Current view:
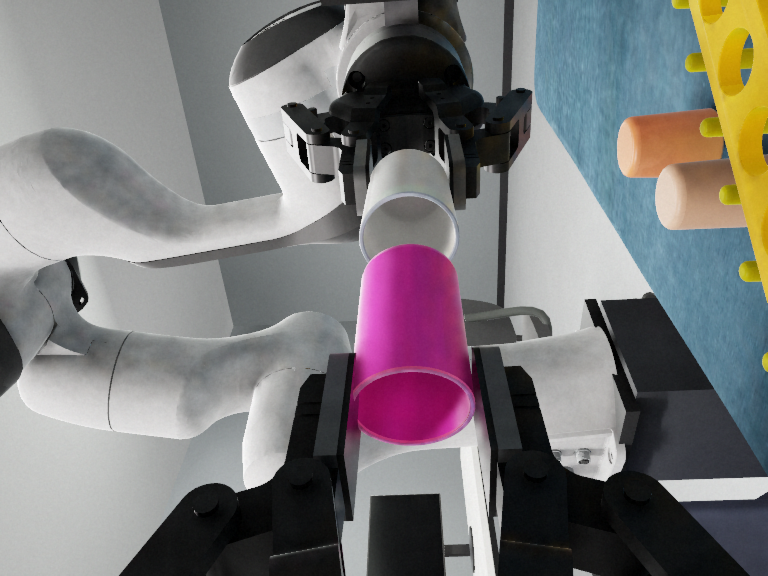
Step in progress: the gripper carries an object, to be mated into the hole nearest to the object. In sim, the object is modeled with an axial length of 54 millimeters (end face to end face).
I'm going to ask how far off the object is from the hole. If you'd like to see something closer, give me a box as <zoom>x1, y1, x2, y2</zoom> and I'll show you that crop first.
<zoom>240, 90, 600, 450</zoom>
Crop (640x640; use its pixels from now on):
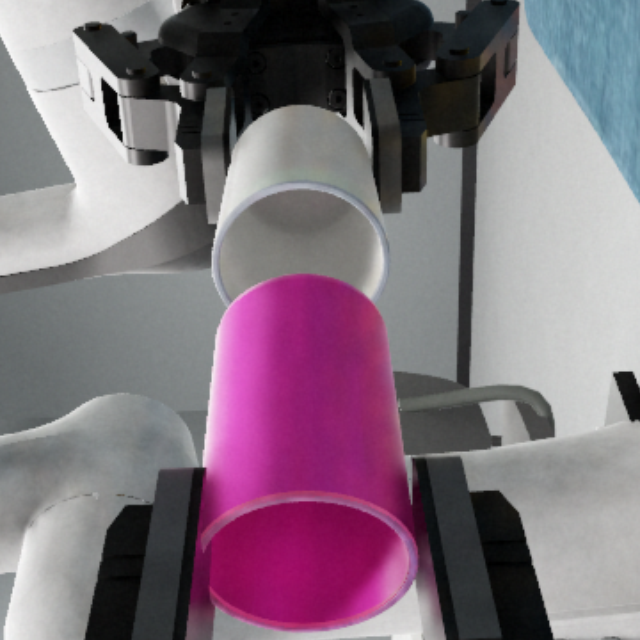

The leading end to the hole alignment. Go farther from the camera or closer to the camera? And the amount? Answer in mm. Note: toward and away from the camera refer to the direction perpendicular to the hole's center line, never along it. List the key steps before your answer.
Leading end at [301, 328], hole at [300, 265]
Gap along the axis ≈ 31.4 mm
Pushed straight in, it lands at [298, 248]
Its miss has a component of 16.5 px closer to the camera
Scale that way ≈ 4.48 px/mm
Offset = 16.5 / 4.48 = 3.7 mm
So: 3.7 mm farther

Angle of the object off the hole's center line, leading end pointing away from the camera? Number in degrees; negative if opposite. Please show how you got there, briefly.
Leading end at [301, 328]
50 mm back along its center line: [309, 558]
If it were straight, that would be at [309, 509]
The difference has a component of 53.6 px farther from the camera
At about 5.43 px/mm, that's 53.6 / 5.43 = 9.9 mm
Its tail end leans asin(9.9 / 50) = 11° that way, so its leading end points closer to the camera
So: -11

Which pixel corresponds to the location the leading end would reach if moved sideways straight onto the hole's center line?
[304, 346]

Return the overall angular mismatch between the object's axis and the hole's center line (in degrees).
11
